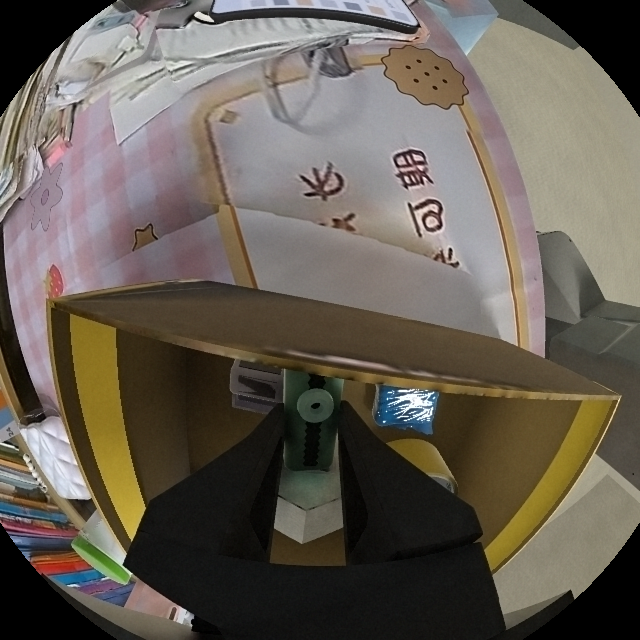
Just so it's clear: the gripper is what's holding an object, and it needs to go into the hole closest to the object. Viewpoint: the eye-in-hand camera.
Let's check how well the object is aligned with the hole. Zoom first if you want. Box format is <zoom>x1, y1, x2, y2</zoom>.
<zoom>210, 320, 400, 510</zoom>
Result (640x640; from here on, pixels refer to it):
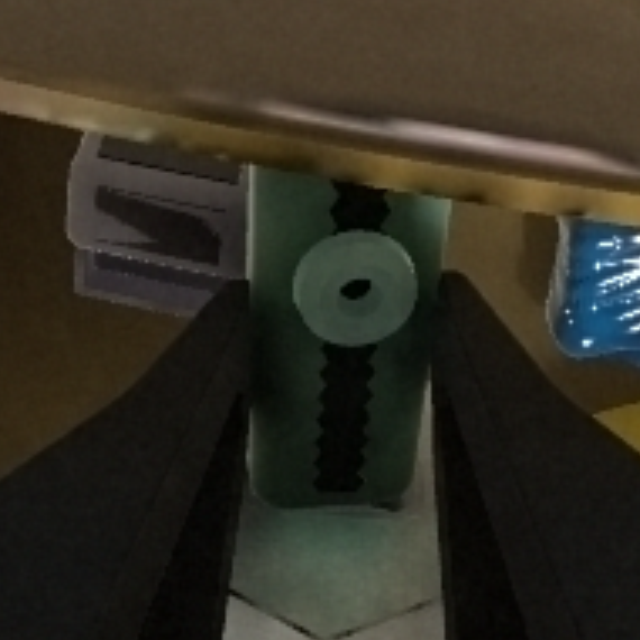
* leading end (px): [327, 486]

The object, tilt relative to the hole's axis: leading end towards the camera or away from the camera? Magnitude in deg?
towards, 1°
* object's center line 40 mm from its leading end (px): [344, 258]
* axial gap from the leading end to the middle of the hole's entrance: 0.3 mm

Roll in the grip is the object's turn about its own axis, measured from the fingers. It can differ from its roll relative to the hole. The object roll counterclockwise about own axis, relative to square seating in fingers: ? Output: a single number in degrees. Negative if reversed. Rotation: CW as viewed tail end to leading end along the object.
11
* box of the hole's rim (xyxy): [248, 441, 413, 512]

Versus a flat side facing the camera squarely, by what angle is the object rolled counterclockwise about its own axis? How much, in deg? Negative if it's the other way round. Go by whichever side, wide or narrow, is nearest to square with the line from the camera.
12

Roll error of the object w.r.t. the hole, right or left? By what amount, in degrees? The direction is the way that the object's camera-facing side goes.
right, 11°

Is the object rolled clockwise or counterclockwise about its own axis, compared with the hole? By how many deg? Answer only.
counterclockwise, 11°
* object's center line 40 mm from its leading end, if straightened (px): [351, 261]
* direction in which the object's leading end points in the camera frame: [-0.08, 0.98, 0.18]

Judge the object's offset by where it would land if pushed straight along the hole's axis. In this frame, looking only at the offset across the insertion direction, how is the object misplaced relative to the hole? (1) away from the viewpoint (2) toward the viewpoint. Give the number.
2

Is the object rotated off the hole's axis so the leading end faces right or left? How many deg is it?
right, 1°
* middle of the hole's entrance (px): [331, 476]
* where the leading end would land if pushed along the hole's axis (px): [327, 488]
